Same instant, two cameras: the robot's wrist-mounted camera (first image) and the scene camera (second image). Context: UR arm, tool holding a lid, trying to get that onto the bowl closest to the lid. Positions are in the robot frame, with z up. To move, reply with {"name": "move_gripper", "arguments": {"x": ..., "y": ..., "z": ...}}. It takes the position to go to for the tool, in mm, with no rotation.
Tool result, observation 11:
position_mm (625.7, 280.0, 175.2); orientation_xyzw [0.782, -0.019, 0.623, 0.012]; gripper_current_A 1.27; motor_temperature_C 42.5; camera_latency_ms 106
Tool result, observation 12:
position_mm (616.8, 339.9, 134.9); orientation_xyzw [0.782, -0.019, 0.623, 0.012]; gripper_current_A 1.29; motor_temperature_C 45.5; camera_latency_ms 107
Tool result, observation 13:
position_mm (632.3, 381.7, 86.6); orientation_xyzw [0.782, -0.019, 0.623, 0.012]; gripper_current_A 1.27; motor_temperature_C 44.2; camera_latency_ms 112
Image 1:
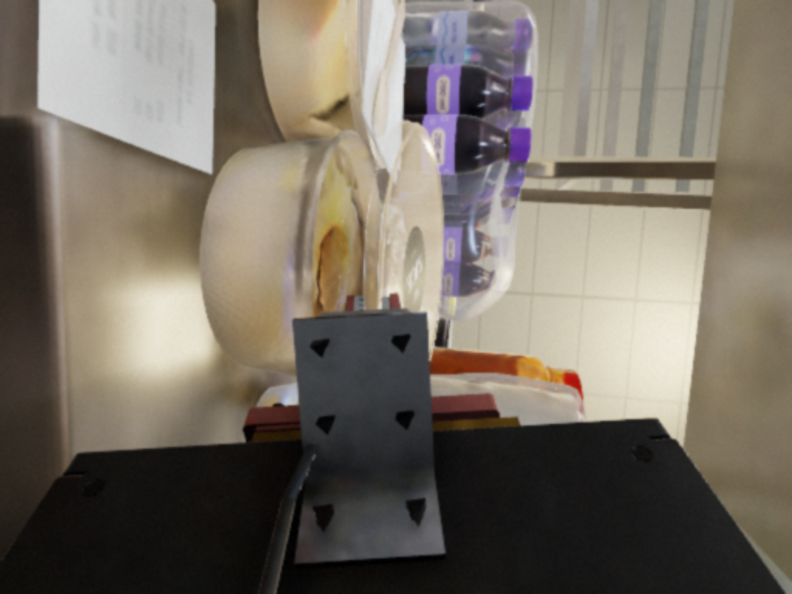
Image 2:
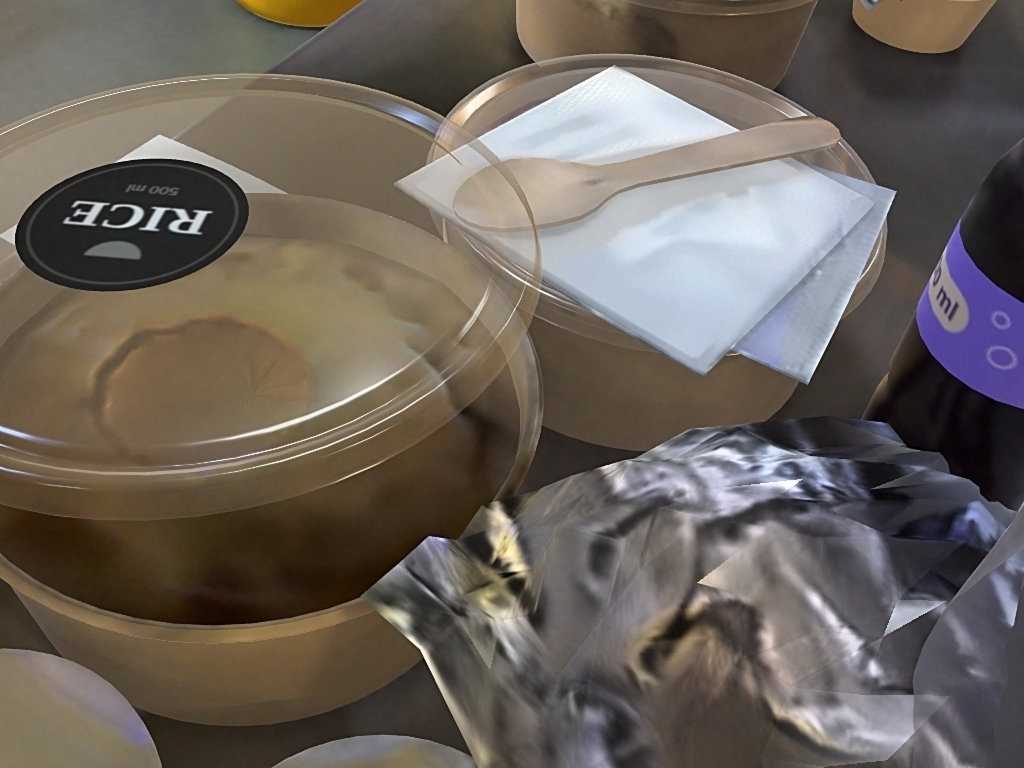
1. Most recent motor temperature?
44.2 C

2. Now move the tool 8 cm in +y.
{"name": "move_gripper", "arguments": {"x": 632.3, "y": 461.7, "z": 86.6}}

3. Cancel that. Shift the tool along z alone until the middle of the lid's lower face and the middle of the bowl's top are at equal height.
{"name": "move_gripper", "arguments": {"x": 632.3, "y": 381.7, "z": 54.2}}
